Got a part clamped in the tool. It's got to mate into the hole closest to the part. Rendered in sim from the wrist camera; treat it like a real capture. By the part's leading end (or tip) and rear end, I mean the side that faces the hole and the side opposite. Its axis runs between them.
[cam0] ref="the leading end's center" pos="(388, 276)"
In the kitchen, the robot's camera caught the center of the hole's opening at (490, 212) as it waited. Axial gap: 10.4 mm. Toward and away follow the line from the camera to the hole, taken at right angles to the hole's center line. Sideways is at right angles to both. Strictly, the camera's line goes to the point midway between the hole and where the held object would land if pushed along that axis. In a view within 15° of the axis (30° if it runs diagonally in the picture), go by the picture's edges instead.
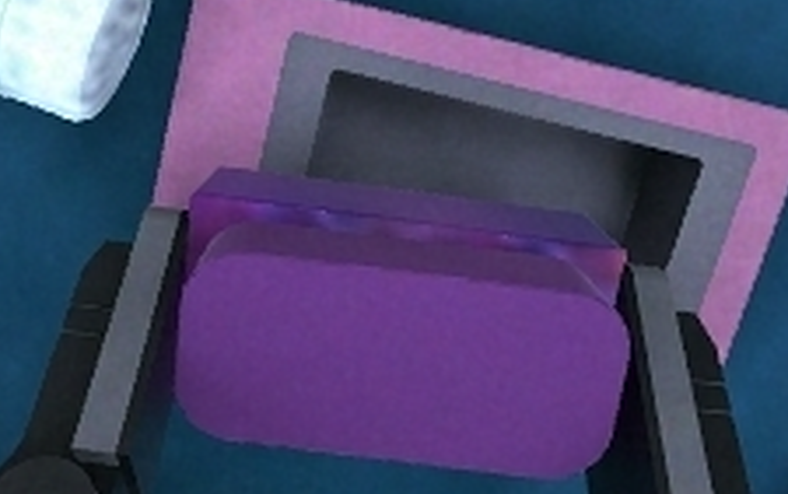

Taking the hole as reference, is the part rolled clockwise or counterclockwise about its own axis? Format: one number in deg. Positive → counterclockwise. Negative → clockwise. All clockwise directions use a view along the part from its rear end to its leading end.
6

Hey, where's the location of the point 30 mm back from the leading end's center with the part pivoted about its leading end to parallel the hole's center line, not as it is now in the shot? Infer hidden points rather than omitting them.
(403, 349)

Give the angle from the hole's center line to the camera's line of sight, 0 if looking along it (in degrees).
18°

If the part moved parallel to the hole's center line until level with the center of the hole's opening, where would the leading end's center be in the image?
(384, 257)

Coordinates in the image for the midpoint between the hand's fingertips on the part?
(394, 277)

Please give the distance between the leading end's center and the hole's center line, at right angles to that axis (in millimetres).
21 mm
